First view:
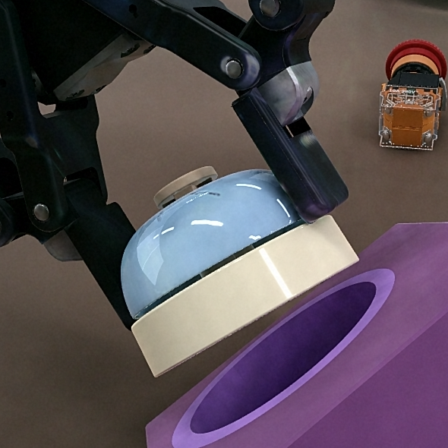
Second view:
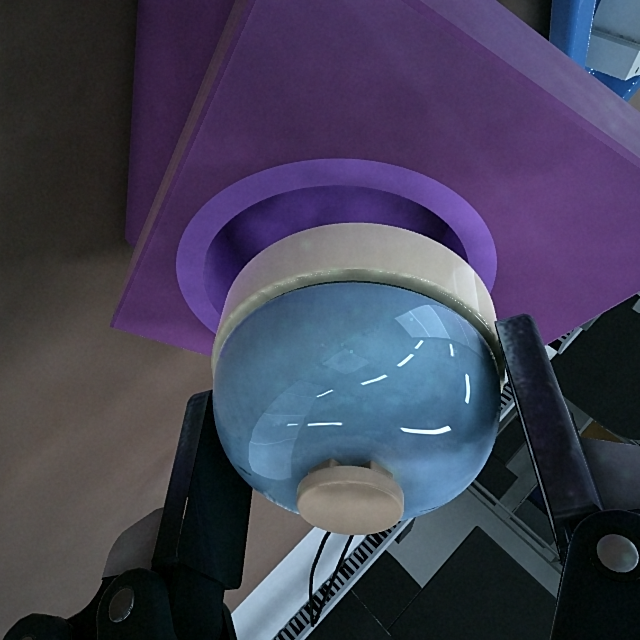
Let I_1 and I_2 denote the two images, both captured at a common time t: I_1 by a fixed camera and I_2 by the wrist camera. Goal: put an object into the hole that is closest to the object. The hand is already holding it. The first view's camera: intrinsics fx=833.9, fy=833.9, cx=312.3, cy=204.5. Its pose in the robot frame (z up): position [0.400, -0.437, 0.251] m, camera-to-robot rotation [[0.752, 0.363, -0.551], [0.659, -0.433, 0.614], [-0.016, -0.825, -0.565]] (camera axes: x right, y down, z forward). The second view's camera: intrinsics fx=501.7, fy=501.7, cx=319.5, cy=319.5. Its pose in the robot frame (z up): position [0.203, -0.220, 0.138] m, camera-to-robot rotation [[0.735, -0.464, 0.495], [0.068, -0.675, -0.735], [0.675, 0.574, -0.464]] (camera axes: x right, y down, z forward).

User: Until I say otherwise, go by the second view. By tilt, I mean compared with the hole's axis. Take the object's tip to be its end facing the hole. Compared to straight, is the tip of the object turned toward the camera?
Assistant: No

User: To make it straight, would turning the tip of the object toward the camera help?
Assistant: Yes

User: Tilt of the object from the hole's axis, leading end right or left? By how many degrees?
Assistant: Right, 3.2°

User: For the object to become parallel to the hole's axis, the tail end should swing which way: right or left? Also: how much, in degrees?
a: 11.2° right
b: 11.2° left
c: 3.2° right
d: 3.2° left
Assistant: c

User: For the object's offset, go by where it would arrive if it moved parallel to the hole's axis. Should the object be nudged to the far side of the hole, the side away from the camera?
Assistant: No

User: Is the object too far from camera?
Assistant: Yes
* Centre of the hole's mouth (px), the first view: (282, 353)
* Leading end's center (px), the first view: (259, 318)
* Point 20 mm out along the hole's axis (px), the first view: (241, 300)
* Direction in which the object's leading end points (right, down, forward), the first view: [0.50, 0.86, -0.09]
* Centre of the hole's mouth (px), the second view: (335, 290)
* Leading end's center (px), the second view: (356, 339)
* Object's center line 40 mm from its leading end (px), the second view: (350, 485)
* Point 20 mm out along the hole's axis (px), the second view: (335, 355)
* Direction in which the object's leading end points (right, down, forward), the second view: [0.08, -0.66, 0.75]
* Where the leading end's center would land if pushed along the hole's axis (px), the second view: (354, 296)
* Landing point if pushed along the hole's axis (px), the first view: (287, 355)
